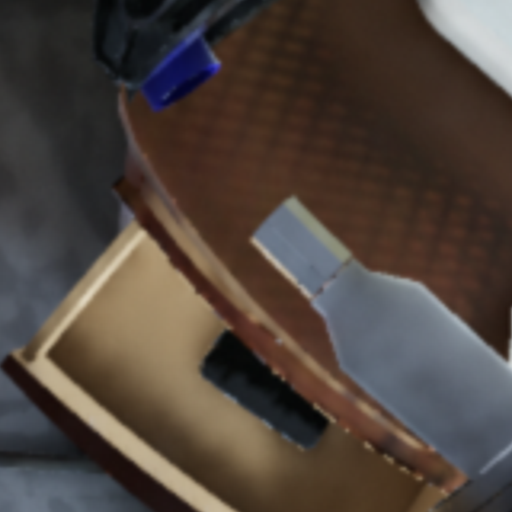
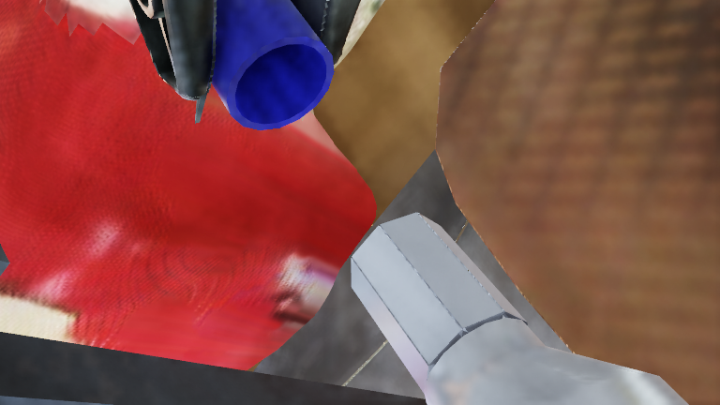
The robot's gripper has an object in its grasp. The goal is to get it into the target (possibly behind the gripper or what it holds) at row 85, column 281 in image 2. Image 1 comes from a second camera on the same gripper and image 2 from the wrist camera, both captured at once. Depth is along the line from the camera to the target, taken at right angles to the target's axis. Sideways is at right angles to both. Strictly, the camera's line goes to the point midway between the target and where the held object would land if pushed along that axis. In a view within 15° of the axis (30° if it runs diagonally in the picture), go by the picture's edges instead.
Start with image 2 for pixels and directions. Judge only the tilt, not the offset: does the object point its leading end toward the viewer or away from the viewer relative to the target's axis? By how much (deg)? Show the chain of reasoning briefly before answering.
If it were straight, the object would be seen about 65° from end-on
It's seen about 52° from end-on
Its back end leans 65 - 52 = 13° toward the viewer, so its leading end points away from the viewer
Answer: Away, 13 deg
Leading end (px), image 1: (272, 218)
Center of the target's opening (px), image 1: (186, 87)
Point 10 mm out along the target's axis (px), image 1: (210, 125)
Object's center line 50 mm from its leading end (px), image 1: (437, 374)
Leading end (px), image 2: (396, 256)
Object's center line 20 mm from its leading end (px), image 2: (486, 370)
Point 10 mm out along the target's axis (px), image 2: (311, 129)
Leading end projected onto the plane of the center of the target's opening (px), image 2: (282, 86)
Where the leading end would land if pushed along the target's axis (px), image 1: (185, 88)

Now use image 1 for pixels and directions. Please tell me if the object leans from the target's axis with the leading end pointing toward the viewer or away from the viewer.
Away

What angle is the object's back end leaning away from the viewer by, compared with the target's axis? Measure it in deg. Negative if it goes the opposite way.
-10
